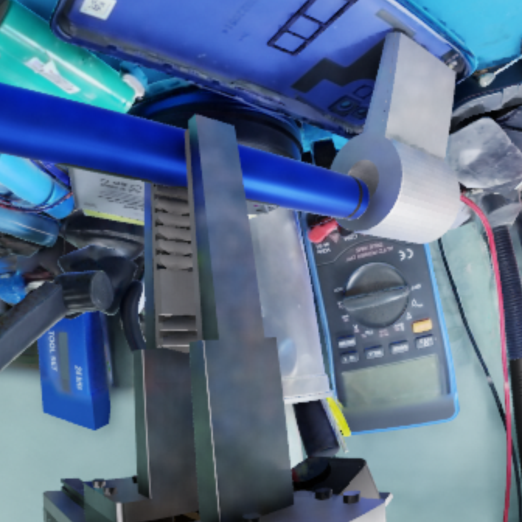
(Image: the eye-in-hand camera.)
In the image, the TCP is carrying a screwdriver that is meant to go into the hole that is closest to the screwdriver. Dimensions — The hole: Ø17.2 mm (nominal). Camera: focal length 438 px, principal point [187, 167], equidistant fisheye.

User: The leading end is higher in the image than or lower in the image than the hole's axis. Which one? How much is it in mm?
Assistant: 7.4 mm lower
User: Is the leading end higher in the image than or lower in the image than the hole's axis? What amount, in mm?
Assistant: 7.4 mm lower
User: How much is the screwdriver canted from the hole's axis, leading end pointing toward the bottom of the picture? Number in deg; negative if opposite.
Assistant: -1
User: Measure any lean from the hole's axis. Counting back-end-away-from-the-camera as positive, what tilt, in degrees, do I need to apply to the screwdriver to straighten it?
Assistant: 4 degrees
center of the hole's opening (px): [361, 181]
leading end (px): [354, 199]
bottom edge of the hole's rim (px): [356, 202]
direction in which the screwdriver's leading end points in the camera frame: [0.85, 0.19, 0.49]
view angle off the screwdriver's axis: 38 deg
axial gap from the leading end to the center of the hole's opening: 3.2 mm
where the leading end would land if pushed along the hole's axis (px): [360, 200]
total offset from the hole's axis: 7.6 mm
